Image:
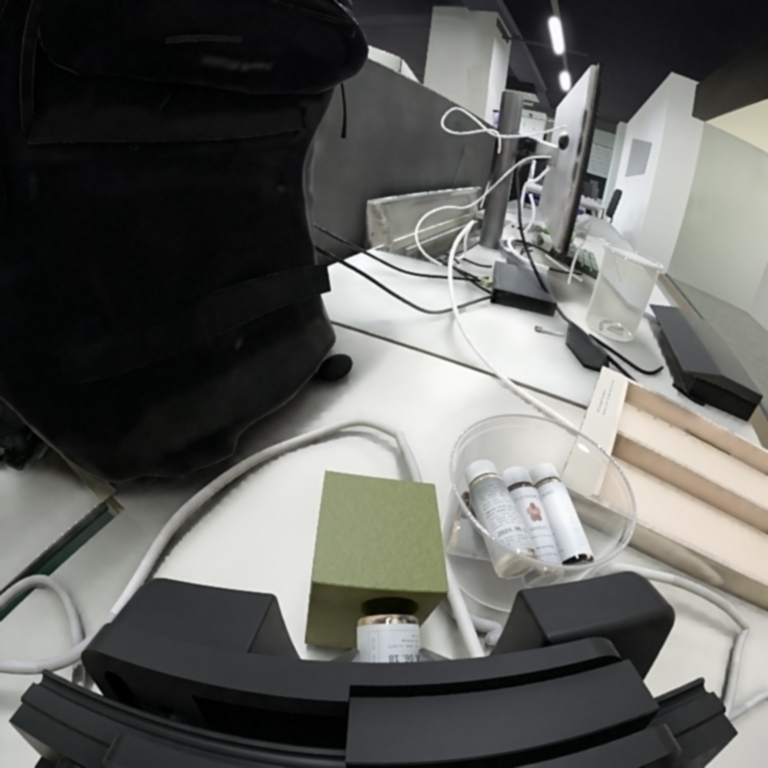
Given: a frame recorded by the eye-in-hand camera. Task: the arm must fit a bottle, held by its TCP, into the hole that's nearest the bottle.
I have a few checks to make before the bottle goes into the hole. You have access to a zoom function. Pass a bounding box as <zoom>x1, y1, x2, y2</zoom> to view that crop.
<zoom>300, 550, 440, 690</zoom>
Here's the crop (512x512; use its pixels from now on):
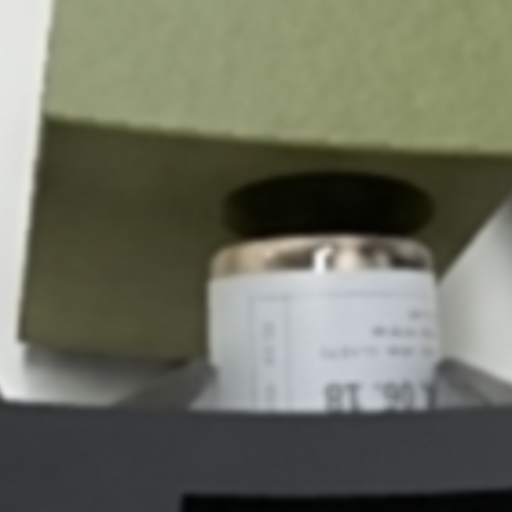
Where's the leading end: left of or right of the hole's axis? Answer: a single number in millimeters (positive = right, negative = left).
-1
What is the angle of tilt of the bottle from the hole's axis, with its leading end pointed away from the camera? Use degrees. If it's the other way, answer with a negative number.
-13
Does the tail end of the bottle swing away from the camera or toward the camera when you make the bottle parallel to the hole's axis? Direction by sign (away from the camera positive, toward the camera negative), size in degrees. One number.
-13
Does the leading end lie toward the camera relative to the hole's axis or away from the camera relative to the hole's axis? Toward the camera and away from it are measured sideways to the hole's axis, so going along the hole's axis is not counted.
Toward
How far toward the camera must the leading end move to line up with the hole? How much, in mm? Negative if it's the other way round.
-4
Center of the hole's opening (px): (326, 214)
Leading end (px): (320, 249)
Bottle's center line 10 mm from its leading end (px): (323, 336)
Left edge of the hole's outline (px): (216, 215)
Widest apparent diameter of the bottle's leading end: 217 px
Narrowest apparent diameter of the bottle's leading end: 28 px
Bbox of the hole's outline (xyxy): [216, 171, 436, 251]
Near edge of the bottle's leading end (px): (320, 234)
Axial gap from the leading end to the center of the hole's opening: 6 mm
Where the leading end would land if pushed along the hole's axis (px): (319, 202)
